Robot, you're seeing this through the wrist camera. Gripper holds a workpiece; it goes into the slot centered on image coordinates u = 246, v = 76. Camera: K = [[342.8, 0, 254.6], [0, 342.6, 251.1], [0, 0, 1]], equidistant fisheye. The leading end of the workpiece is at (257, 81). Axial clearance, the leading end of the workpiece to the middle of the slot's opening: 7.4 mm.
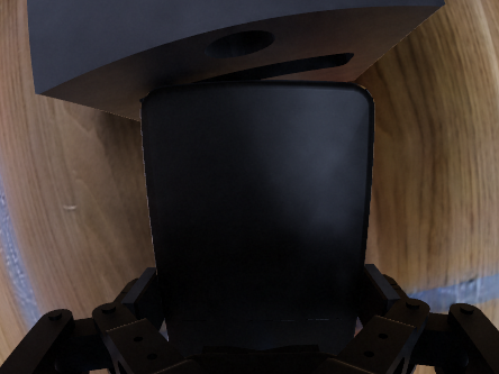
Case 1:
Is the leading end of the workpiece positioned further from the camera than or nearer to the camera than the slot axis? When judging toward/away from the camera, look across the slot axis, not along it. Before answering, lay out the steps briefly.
Leading end at (257, 81), slot at (246, 76)
Gap along the axis ≈ 7.4 mm
Pushed straight in, it lands at (252, 62)
Its miss has a component of 12.0 px nearer to the camera
Scale that way ≈ 0.67 px/mm
Offset = 12.0 / 0.67 = 17.9 mm
=> nearer

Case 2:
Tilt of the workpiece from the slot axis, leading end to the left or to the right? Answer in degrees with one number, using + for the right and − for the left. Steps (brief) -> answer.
Leading end at (257, 81)
50 mm back along its center line: (259, 214)
If it were straight, that would be at (286, 215)
The difference has a component of 26.6 px to the left
At about 2.68 px/mm, that's 26.6 / 2.68 = 9.9 mm
Its tail end leans asin(9.9 / 50) = 11° that way, so its leading end points to the right
=> +11

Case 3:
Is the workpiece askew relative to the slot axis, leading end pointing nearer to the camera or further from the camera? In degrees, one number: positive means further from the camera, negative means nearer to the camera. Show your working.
If it were straight, the workpiece would be seen about 76° from end-on
It's seen about 84° from end-on
Its tail end leans 84 - 76 = 8° further from the camera, so its leading end points nearer to the camera
=> -8
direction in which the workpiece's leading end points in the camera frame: [-0.02, -0.93, -0.38]
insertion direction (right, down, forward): [-0.21, -0.95, -0.25]
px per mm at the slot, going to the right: 2.4
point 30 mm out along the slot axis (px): (262, 145)
